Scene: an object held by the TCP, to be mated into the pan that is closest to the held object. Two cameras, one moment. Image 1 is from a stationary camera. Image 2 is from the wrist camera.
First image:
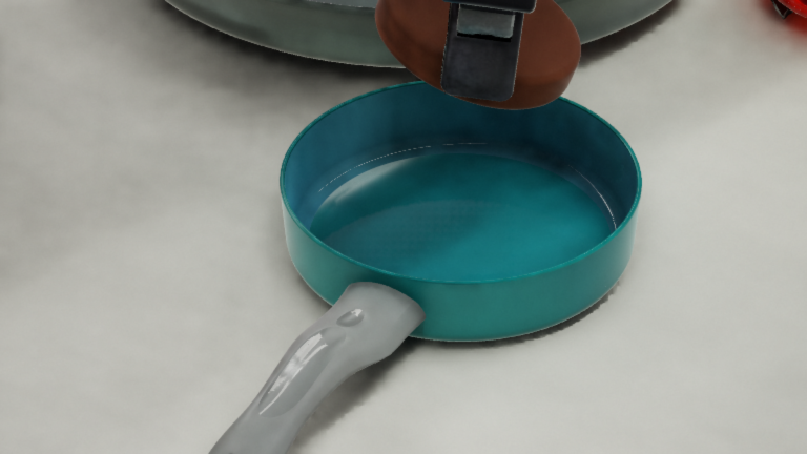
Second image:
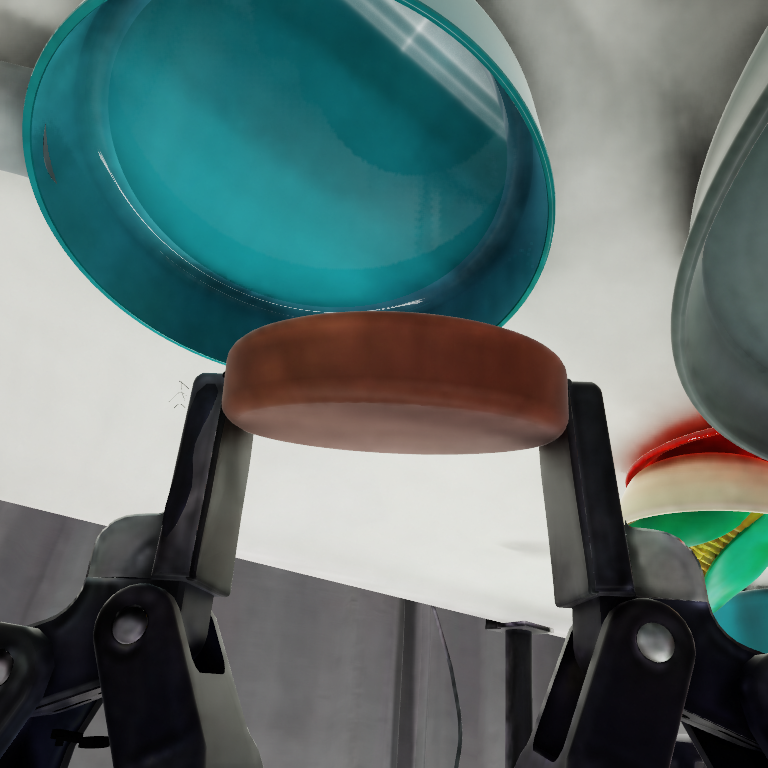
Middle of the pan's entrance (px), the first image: (460, 175)
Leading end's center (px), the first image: (471, 48)
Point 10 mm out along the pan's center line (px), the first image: (460, 148)
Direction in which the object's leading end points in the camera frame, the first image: [-0.33, 0.75, 0.58]
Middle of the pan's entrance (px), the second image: (297, 247)
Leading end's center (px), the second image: (398, 366)
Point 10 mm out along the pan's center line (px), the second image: (290, 279)
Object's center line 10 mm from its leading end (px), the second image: (396, 416)
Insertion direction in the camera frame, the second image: [0.06, -0.84, 0.55]
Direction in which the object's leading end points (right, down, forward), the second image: [0.05, -0.97, 0.24]
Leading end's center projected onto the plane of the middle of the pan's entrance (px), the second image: (404, 253)
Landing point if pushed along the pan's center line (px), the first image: (469, 132)
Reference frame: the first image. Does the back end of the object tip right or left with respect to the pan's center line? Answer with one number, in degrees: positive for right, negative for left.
19
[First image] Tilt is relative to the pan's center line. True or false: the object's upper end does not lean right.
false
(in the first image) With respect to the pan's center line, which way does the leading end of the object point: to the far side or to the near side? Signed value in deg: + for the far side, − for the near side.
1
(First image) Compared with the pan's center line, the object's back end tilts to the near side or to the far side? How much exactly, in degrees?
Near side, 1°
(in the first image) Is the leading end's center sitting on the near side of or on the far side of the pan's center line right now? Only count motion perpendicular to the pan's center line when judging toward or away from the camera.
Far side
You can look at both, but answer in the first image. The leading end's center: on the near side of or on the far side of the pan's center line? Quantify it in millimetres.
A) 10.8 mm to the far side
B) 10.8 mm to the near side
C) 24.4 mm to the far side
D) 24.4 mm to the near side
C
